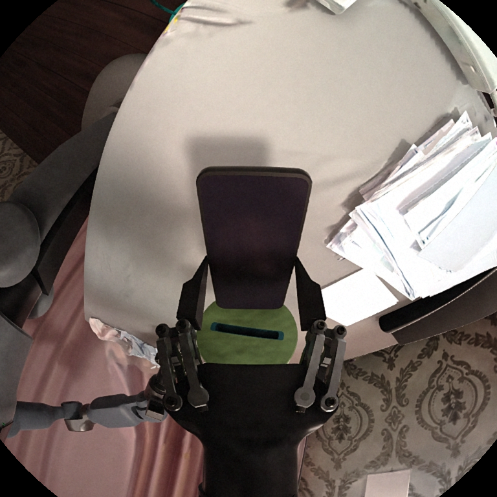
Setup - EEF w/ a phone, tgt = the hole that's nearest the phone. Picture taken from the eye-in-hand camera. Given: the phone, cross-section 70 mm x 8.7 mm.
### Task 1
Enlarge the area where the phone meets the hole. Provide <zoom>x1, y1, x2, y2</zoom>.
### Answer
<zoom>120, 130, 430, 440</zoom>
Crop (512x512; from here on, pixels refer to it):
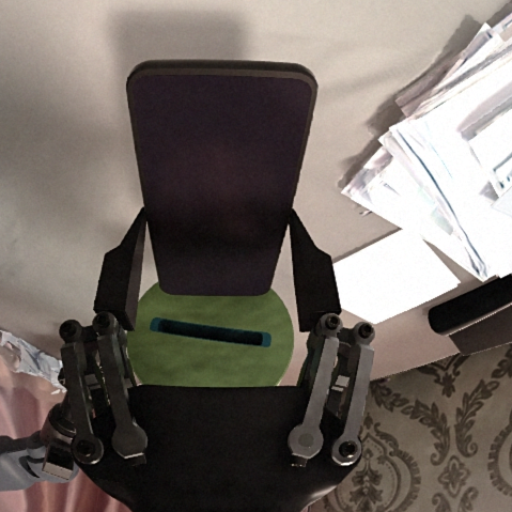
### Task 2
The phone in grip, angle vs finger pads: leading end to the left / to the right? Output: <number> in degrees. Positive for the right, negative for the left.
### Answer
-1
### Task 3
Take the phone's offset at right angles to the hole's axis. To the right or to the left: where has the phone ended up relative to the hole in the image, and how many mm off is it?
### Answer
To the right, 4.2 mm
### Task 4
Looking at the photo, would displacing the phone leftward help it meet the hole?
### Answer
Yes
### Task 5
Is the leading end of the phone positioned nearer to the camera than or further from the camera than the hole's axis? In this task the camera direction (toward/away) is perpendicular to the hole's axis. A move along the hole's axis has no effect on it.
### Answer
further
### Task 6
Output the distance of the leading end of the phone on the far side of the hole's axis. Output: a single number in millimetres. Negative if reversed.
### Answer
+19.9
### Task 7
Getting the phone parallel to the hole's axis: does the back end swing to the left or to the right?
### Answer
left
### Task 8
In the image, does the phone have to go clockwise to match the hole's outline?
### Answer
Yes.
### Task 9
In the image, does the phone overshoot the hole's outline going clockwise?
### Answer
No.
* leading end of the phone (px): [215, 291]
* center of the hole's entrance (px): [209, 332]
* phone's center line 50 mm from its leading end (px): [216, 244]
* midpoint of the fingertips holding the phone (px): [218, 204]
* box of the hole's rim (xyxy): [156, 318, 263, 345]
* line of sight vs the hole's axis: 24°
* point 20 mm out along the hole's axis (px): [209, 320]
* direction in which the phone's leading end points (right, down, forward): [-0.01, 0.71, 0.70]
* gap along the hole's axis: 21.3 mm
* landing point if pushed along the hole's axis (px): [215, 306]
